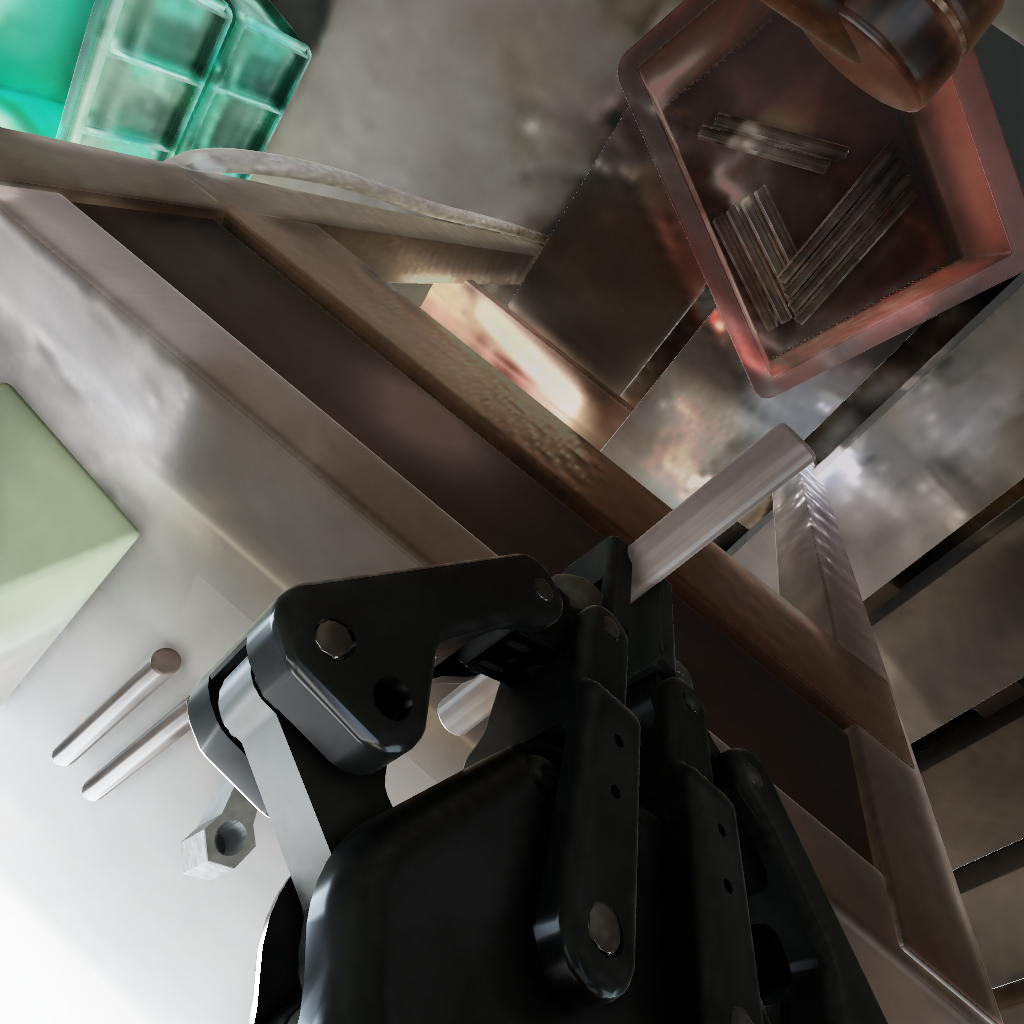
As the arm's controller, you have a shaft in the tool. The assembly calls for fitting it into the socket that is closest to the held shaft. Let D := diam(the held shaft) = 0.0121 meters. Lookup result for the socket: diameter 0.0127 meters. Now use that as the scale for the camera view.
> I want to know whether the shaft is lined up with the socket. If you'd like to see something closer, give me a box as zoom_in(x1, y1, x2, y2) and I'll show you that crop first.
zoom_in(130, 544, 610, 1024)
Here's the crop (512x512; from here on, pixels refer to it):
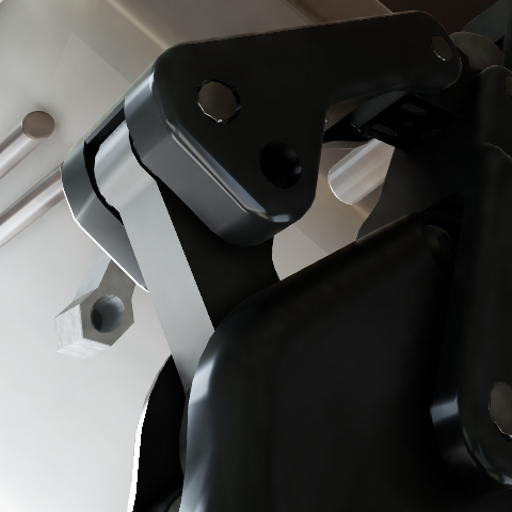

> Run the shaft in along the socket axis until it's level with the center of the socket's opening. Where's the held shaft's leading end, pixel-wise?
(126, 300)

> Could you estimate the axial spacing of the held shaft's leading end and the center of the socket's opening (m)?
0.126

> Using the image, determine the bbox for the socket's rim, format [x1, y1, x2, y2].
[90, 294, 124, 332]

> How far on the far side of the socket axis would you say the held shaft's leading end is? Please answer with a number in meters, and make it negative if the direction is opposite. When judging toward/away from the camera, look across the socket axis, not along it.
0.008

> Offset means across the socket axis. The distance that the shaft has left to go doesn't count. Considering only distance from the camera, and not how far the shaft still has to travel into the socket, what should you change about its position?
Move it closer to the camera

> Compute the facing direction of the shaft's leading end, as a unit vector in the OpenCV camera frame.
[-0.70, 0.64, 0.32]

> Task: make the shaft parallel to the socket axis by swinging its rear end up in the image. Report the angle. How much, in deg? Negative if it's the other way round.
-8.9

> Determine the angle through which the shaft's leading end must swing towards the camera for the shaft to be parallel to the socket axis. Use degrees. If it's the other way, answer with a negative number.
-8.0

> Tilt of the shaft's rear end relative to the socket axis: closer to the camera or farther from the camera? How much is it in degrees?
8.0 degrees farther

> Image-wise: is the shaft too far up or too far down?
Too far up

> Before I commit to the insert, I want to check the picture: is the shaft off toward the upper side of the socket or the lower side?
It's off toward the upper side in the picture.

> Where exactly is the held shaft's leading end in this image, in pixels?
(342, 186)

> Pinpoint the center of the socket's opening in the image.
(107, 313)
